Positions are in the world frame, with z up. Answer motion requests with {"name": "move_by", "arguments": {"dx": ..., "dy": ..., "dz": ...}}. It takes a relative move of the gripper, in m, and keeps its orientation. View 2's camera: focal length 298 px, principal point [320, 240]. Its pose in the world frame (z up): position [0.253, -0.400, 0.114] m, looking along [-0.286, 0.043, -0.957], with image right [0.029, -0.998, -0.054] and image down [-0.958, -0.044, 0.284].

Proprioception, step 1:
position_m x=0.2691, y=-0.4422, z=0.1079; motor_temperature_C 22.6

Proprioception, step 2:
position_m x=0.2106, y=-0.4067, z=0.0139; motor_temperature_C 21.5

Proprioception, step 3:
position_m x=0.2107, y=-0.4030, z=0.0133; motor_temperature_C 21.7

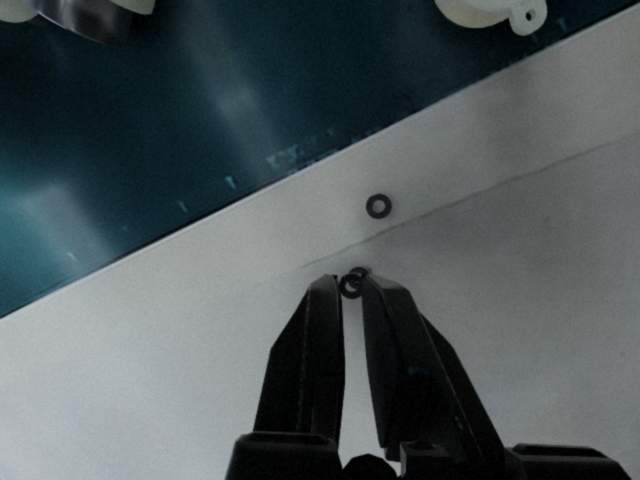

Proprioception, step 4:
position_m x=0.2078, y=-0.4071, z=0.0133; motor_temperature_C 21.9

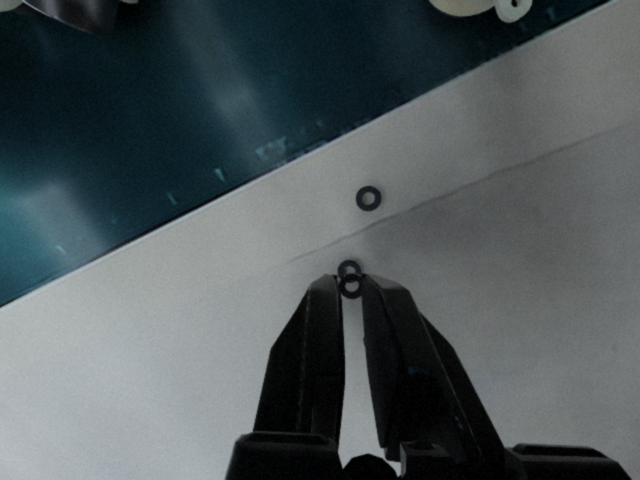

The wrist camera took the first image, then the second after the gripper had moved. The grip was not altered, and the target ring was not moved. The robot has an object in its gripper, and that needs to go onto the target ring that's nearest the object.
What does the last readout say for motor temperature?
21.9 C
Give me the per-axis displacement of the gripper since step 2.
x=-0.0028, y=-0.0004, z=-0.0006
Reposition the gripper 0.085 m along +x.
{"name": "move_by", "arguments": {"dx": 0.0850, "dy": 0.0000, "dz": 0.0000}}
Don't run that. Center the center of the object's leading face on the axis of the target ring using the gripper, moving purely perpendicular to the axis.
{"name": "move_by", "arguments": {"dx": 0.0000, "dy": 0.0005, "dz": 0.0000}}
